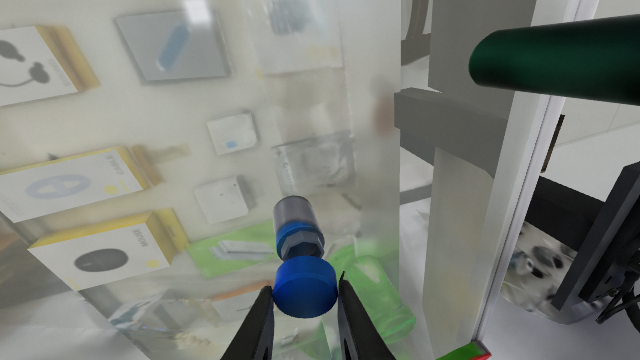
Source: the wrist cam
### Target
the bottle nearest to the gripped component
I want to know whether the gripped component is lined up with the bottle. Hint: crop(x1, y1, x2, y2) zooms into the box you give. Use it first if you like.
crop(260, 200, 360, 300)
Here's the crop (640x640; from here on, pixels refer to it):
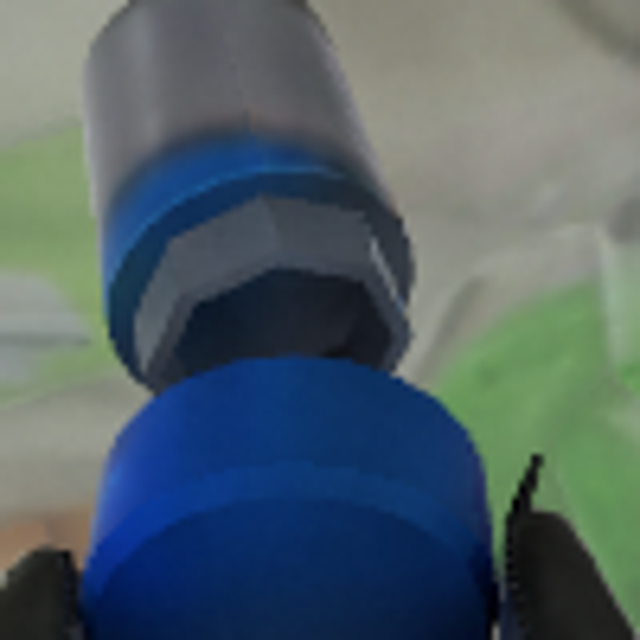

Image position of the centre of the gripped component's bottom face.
(293, 501)

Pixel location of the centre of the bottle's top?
(279, 358)

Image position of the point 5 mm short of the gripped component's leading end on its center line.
(292, 566)

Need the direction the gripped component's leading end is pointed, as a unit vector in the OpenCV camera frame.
[-0.04, -0.45, 0.89]

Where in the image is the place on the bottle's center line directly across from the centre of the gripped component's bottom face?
(319, 515)

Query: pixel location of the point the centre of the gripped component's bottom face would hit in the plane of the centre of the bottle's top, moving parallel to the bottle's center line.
(256, 344)

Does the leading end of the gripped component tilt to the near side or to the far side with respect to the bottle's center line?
far side

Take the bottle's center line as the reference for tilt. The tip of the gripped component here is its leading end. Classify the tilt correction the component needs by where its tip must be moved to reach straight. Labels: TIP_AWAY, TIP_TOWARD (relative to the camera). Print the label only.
TIP_TOWARD

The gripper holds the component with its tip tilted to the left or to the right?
The tip is tilted to the right.

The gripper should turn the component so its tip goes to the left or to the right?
So the tip goes to the left.

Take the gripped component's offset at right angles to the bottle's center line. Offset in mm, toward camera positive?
2.1 mm

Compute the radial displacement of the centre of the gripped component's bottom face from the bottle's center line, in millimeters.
2.5 mm
